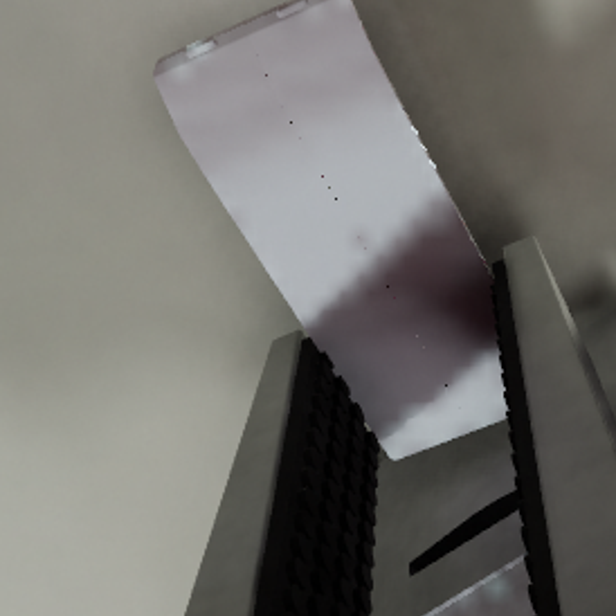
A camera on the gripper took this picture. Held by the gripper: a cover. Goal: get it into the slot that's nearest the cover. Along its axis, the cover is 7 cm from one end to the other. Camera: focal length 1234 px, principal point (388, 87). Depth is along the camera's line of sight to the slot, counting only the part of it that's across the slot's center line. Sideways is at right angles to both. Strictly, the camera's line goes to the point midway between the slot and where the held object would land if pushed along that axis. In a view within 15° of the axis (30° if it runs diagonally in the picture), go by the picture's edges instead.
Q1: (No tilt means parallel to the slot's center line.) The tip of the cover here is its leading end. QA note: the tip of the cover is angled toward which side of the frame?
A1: Left

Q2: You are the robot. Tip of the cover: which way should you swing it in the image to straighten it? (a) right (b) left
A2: a

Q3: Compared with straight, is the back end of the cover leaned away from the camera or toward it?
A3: Toward the camera

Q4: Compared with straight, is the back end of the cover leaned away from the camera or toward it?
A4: Toward the camera

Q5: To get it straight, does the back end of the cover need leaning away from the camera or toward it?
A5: Away from the camera

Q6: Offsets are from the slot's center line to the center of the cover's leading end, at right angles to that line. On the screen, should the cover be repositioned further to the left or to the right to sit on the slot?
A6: It should be repositioned further to the left.

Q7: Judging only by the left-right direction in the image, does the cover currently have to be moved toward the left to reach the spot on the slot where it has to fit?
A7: Yes

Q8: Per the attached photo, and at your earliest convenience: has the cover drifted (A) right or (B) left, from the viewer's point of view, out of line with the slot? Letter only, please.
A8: A

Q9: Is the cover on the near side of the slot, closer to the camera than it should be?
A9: No

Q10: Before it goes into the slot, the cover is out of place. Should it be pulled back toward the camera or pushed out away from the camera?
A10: Pulled back

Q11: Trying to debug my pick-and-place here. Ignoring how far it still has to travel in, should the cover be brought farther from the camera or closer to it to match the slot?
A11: Closer
